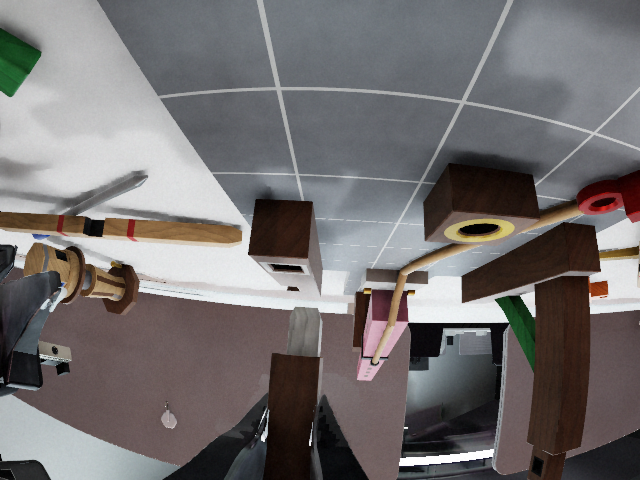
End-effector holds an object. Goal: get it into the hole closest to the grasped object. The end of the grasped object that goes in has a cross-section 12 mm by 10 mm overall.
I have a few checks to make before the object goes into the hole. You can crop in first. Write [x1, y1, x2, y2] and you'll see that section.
[170, 210, 430, 470]
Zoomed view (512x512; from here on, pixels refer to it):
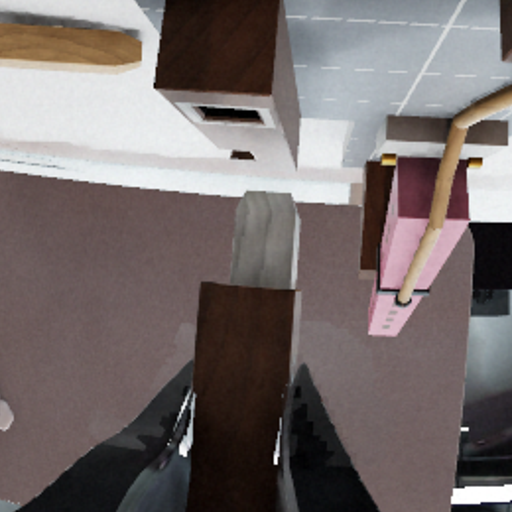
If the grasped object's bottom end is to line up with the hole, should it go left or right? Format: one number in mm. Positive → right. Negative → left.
-8.7
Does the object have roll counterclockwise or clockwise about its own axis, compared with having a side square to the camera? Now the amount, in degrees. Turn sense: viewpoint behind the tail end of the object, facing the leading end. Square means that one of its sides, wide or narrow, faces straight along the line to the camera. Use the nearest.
6° counterclockwise
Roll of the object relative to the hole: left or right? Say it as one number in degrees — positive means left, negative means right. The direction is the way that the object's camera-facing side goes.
+2
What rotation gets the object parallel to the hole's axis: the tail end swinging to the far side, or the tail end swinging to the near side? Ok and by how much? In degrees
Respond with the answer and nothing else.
4° to the far side
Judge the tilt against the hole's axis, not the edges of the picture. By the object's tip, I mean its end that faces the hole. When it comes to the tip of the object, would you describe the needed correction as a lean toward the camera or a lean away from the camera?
Toward
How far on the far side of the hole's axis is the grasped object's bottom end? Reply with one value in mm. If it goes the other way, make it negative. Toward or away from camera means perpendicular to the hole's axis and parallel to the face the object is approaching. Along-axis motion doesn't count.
+1.2
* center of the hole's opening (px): (228, 116)
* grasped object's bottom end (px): (271, 195)
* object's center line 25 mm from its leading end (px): (260, 338)
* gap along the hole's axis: 13.1 mm
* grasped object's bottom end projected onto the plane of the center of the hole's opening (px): (277, 121)
